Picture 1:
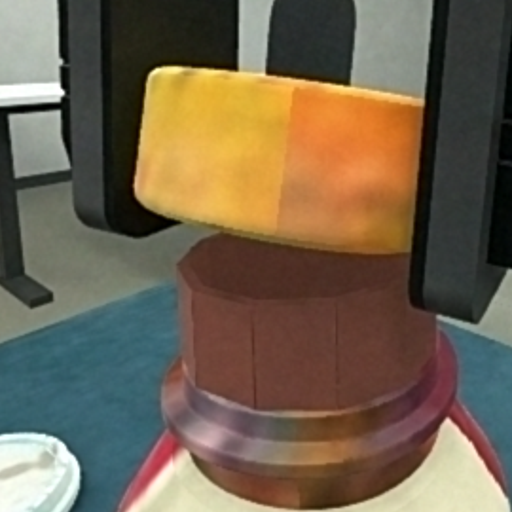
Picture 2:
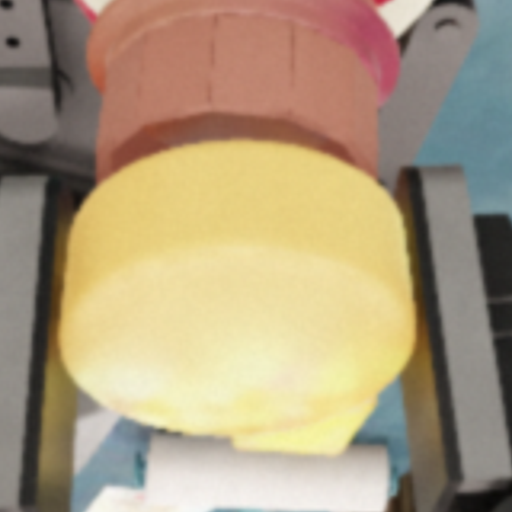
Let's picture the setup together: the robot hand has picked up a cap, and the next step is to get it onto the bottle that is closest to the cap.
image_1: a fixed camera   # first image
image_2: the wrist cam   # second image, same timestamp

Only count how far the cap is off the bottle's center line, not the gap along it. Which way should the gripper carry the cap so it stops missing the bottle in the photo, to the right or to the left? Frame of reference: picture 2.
It should carry it to the left.
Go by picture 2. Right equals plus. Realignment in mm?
-1.1 mm
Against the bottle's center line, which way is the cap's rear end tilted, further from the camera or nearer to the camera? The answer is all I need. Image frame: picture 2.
Nearer
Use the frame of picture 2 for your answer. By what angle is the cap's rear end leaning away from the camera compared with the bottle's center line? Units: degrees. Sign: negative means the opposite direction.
-10
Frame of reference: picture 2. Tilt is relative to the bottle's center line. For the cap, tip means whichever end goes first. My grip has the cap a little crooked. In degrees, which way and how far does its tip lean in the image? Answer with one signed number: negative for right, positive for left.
5°
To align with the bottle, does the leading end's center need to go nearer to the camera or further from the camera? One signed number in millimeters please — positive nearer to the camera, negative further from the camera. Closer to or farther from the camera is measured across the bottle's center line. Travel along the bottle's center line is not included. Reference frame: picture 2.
2.8
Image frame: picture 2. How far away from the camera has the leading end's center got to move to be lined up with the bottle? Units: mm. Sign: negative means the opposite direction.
-2.8
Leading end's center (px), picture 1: (306, 216)
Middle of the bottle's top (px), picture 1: (313, 247)
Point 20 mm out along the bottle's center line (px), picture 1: (307, 97)
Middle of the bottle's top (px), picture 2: (236, 185)
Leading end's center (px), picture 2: (241, 235)
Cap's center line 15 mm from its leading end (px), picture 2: (244, 346)
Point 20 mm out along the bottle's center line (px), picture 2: (223, 345)
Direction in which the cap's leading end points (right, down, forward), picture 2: [-0.08, -0.77, 0.64]
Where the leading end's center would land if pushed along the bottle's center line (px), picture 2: (244, 197)
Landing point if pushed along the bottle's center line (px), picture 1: (307, 255)
